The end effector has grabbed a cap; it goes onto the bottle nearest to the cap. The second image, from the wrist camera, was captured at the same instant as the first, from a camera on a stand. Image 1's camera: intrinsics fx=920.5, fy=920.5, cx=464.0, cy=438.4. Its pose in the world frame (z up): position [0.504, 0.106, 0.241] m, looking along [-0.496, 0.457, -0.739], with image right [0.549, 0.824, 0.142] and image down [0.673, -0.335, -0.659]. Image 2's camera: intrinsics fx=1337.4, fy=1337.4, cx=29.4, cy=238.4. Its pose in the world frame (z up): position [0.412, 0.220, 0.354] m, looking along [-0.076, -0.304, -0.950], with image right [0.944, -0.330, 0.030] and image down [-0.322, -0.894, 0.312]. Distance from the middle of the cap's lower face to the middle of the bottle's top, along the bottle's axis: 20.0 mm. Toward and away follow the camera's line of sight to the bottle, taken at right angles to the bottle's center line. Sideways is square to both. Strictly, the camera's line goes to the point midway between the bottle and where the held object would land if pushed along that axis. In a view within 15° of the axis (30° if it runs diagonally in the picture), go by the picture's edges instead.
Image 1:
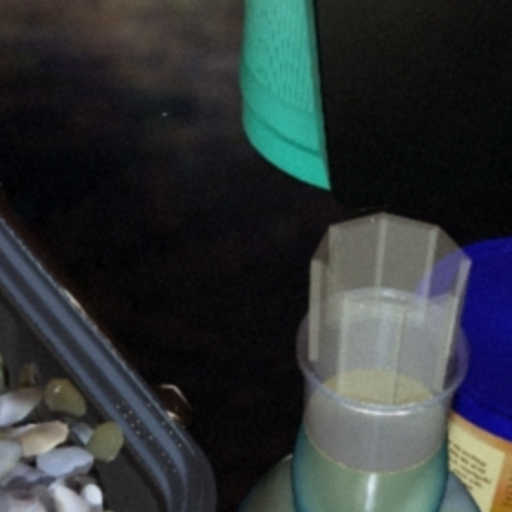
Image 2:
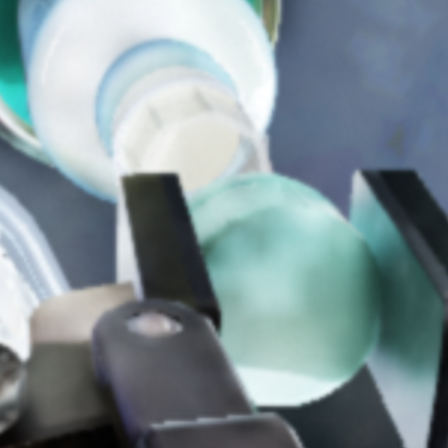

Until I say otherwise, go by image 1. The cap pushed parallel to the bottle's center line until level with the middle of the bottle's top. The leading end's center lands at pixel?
(350, 278)
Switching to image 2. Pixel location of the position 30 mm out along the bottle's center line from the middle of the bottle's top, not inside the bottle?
(242, 245)
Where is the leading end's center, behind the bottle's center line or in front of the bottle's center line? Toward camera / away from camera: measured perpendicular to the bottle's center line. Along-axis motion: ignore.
Behind
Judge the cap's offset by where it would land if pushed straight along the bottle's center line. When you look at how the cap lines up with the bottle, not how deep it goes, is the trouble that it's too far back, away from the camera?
Yes
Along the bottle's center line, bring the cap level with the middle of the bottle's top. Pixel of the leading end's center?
(225, 219)
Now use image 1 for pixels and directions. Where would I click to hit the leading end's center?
(360, 133)
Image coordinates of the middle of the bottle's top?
(392, 260)
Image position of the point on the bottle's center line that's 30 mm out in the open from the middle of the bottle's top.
(416, 30)
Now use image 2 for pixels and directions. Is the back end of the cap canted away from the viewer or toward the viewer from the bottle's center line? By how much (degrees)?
3.8° toward
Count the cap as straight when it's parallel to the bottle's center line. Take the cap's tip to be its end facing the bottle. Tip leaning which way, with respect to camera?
Away from the camera.
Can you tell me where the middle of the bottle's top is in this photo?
(204, 180)
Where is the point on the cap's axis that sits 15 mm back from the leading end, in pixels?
(272, 295)
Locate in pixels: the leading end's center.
(250, 263)
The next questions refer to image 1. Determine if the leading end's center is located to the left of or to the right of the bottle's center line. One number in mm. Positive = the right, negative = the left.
-5
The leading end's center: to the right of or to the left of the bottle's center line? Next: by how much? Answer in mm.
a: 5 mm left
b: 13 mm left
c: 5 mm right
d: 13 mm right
a
